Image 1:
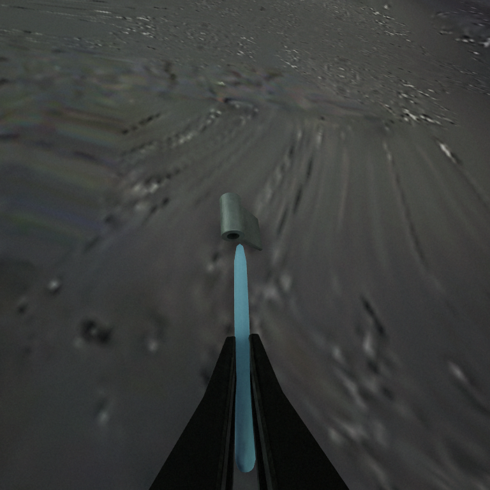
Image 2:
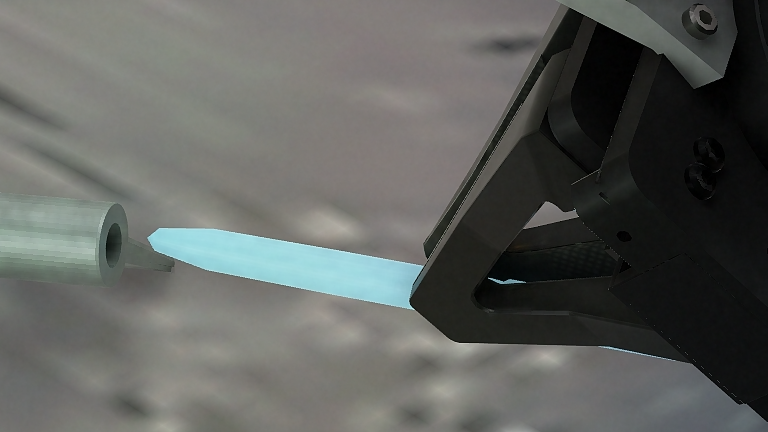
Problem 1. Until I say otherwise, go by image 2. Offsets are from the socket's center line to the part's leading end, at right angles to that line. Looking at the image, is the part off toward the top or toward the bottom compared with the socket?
It's off toward the top of the image.
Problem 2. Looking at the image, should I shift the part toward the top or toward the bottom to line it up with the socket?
Shift it toward the bottom of the image.
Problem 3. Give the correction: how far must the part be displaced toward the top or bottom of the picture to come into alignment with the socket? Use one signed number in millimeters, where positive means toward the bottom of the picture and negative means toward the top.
+2.0 mm
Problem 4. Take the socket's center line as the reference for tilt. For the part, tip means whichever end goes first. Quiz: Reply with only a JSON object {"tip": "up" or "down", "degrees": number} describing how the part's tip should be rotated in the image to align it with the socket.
{"tip": "down", "degrees": 5}
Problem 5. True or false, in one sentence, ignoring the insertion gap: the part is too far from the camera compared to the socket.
True, it is too far from the camera.
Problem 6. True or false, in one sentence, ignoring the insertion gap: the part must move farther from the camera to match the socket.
False, it must not move farther from the camera.
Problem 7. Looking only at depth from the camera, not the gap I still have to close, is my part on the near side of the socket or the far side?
It's on the far side.
